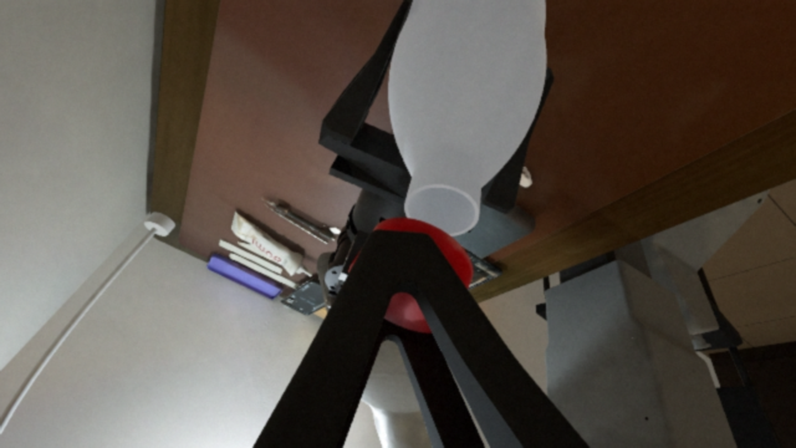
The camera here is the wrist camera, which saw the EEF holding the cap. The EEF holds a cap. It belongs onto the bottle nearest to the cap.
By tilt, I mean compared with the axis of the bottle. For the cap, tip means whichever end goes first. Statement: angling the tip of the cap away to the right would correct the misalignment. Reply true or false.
false

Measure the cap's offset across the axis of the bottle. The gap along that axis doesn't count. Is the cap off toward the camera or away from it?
toward

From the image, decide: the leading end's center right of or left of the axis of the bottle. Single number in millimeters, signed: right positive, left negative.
-3.3
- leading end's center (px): [420, 257]
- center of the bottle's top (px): [440, 212]
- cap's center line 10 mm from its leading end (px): [406, 284]
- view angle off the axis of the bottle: 47°
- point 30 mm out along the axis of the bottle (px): [425, 292]
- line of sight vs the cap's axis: 56°
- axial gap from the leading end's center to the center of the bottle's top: 20.3 mm
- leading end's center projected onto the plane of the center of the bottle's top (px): [431, 206]
